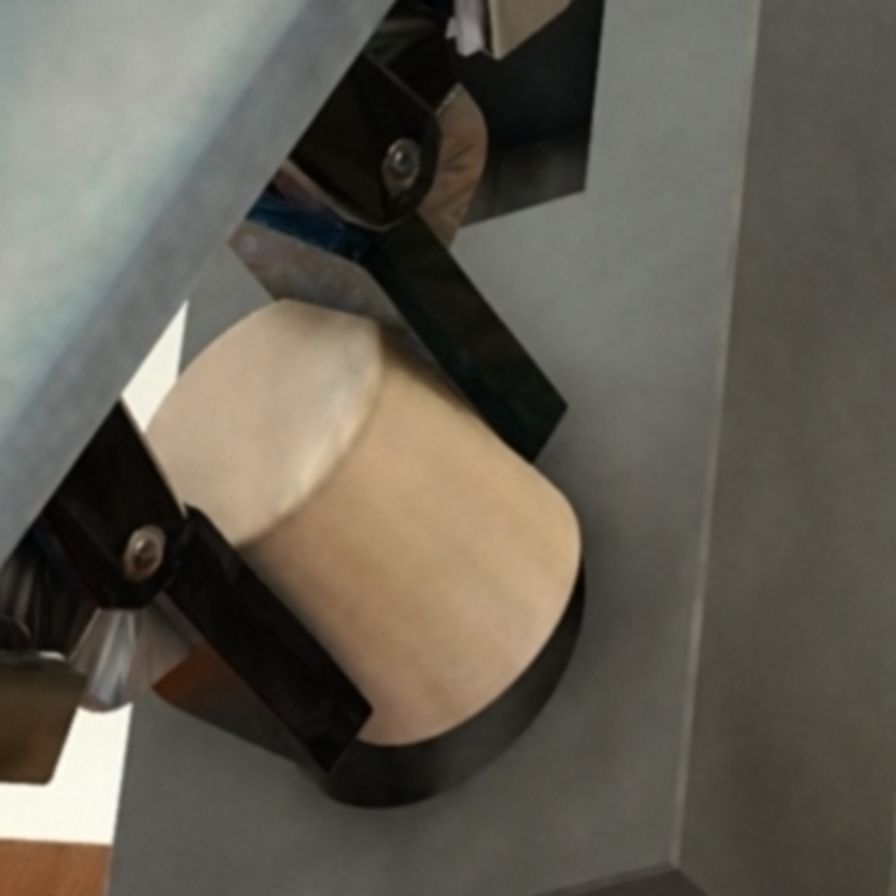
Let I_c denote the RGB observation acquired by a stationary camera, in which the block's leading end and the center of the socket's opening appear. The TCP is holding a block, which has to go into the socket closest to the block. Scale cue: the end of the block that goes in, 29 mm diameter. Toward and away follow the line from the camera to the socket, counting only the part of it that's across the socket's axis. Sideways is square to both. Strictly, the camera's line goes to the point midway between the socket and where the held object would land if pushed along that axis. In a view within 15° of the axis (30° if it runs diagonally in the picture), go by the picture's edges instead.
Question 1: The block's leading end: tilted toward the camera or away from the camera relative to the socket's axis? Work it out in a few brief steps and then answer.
If it were straight, the block would be seen about 47° from end-on
It's seen about 55° from end-on
Its rear end leans 55 - 47 = 8° away from the camera, so its leading end points toward the camera
Answer: Toward

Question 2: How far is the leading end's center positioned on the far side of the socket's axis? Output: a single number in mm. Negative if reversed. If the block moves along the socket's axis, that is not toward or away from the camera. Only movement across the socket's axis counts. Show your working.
Leading end at [455, 614], socket at [430, 645]
Gap along the axis ≈ 2.7 mm
Pushed straight in, it lands at [472, 629]
Its miss has a component of 20.3 px toward the camera
Scale that way ≈ 7.54 px/mm
Offset = 20.3 / 7.54 = 2.7 mm
Answer: -2.7

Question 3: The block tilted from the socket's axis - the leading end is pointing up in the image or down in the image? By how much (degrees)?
Down, 1 deg
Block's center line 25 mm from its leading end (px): [282, 456]
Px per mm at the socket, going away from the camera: 7.5
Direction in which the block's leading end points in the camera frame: [0.60, 0.55, 0.58]
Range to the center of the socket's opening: 72.2 cm
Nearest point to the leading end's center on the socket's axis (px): [413, 630]
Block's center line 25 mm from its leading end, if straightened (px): [299, 473]
